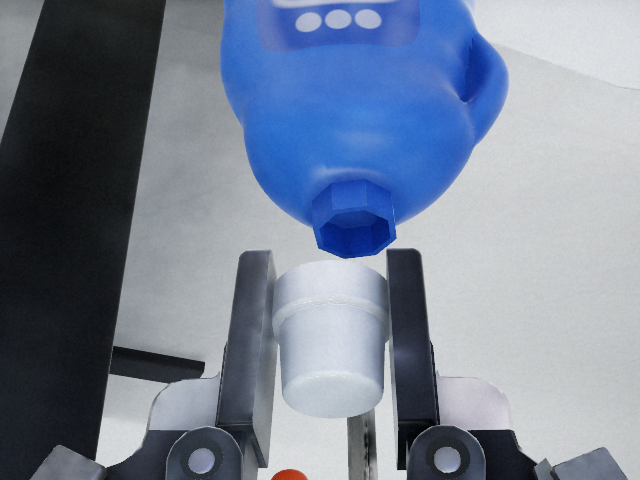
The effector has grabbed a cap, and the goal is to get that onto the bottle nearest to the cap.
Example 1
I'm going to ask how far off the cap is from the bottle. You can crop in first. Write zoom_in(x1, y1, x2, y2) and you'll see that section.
zoom_in(180, 110, 500, 430)
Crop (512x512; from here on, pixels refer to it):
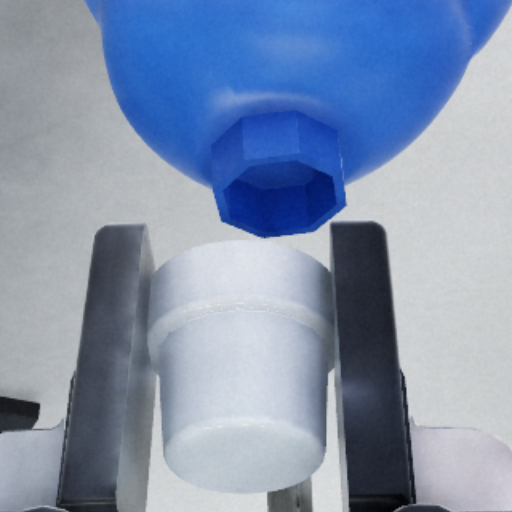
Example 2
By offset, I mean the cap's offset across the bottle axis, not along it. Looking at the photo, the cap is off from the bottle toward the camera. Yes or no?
Yes
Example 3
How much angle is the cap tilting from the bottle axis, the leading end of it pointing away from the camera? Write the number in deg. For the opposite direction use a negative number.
0.6
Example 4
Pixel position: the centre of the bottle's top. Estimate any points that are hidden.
(279, 198)
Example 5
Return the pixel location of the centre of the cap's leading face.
(242, 294)
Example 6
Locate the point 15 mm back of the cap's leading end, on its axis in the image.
(244, 396)
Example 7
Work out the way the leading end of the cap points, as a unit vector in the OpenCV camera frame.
[-0.01, -0.79, 0.62]
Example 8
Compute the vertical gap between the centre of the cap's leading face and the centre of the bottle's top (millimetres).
20.1
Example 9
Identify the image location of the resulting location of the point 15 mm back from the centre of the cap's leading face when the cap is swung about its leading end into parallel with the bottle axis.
(245, 397)
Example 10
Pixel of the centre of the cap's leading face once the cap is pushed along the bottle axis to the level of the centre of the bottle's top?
(237, 174)
